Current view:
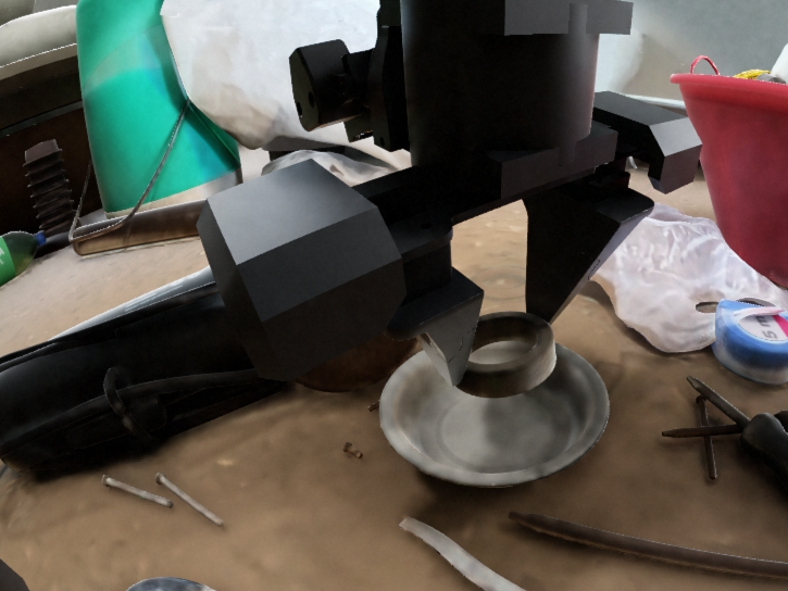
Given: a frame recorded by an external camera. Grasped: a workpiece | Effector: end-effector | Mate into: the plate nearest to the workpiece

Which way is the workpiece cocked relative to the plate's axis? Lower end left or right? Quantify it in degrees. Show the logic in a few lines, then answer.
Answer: Lower end at (502, 363)
10 mm back along its center line: (498, 345)
If it were straight, that would be at (501, 345)
The difference has a component of 2.8 px left
At about 2.26 px/mm, that's 2.8 / 2.26 = 1.2 mm
Its upper end leans asin(1.2 / 10) = 7° that way, so its lower end points right
Answer: Right, 7°

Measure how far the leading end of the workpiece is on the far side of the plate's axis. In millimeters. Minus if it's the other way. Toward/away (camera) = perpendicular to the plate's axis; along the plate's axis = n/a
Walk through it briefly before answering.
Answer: Lower end at (502, 363), plate at (493, 393)
Gap along the axis ≈ 10.3 mm
Pushed straight in, it lands at (502, 381)
Its miss has a component of 11.8 px farther from the camera
Scale that way ≈ 1.37 px/mm
Offset = 11.8 / 1.37 = 8.6 mm
Answer: +8.6

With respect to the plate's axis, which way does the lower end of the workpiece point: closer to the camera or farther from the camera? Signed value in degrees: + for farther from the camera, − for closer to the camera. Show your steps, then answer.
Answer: If it were straight, the workpiece would be seen about 54° from end-on
It's seen about 54° from end-on
Its upper end leans 54 - 54 = 0°
Answer: 0

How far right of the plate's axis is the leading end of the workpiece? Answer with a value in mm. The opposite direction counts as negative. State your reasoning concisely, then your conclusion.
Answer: Lower end at (502, 363), plate at (493, 393)
Gap along the axis ≈ 10.3 mm
Pushed straight in, it lands at (502, 381)
Its miss has a component of 9.4 px right
Scale that way ≈ 2.17 px/mm
Offset = 9.4 / 2.17 = 4.3 mm
Answer: +4.3

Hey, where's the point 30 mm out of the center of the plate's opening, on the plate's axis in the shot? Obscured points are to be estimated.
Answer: (491, 338)
